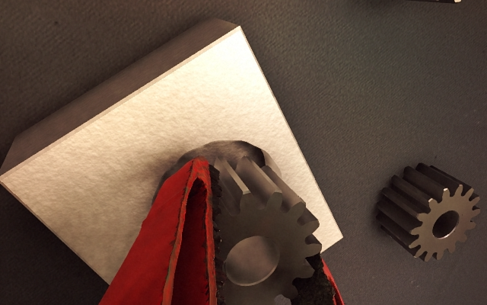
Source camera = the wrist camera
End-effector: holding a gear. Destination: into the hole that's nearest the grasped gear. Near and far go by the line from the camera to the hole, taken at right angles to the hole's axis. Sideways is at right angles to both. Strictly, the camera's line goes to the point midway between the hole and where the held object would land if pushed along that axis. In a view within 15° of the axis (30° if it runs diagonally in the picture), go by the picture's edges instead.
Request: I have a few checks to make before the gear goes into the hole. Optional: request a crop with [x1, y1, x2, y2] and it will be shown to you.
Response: [100, 35, 370, 305]
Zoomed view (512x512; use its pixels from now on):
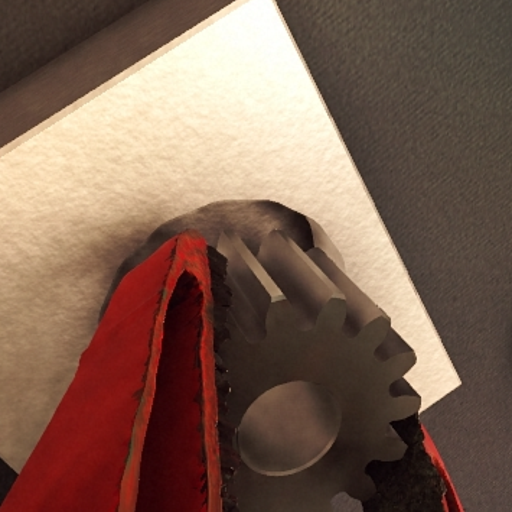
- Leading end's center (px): [239, 342]
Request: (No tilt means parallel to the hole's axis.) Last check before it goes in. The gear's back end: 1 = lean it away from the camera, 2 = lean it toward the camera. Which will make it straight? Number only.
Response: 1
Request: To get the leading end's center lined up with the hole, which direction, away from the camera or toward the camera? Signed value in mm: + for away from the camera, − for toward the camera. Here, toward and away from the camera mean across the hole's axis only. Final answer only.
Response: -3
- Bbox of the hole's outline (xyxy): [99, 200, 347, 428]
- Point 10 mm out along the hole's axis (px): [248, 351]
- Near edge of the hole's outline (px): [171, 218]
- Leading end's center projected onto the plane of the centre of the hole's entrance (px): [235, 334]
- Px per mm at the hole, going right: 5.8
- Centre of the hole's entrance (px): [230, 320]
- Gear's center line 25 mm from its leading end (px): [289, 428]
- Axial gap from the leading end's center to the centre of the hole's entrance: 3 mm
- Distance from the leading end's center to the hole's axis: 3 mm
